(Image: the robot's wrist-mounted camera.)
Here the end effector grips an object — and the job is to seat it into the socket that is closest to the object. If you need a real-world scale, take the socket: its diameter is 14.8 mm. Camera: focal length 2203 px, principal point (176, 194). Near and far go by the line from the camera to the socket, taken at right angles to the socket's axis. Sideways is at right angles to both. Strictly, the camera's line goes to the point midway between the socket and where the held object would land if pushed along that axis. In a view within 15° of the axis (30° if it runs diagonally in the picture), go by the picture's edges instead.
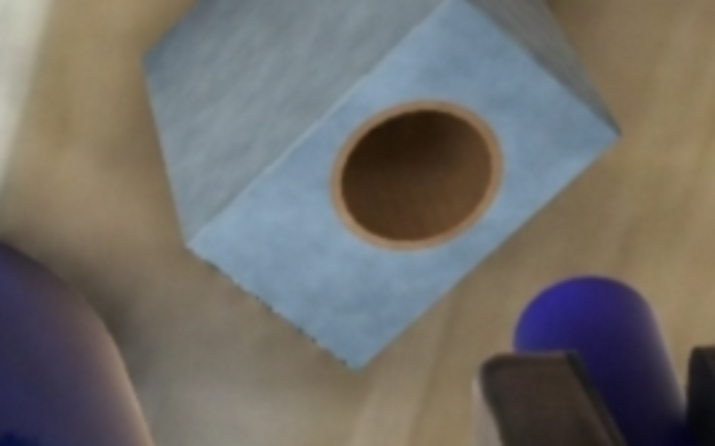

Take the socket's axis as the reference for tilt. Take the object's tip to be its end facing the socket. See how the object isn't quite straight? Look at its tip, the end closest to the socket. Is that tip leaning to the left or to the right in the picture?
Right

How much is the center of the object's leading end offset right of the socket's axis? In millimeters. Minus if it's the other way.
8

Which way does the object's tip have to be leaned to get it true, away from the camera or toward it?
Toward

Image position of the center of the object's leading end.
(585, 336)

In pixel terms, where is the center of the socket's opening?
(416, 176)

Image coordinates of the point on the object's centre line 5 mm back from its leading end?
(594, 367)

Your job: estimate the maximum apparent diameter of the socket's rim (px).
155 px

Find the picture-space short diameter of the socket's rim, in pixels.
126 px

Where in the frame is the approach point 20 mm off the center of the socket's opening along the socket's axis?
(466, 294)

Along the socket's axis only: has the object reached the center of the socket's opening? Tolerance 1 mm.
no

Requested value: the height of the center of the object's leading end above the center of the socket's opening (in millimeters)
31 mm

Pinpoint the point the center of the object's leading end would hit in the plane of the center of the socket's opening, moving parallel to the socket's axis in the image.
(493, 147)

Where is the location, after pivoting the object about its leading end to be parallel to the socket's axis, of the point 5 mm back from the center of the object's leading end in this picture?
(602, 372)

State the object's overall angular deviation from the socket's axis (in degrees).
10 degrees
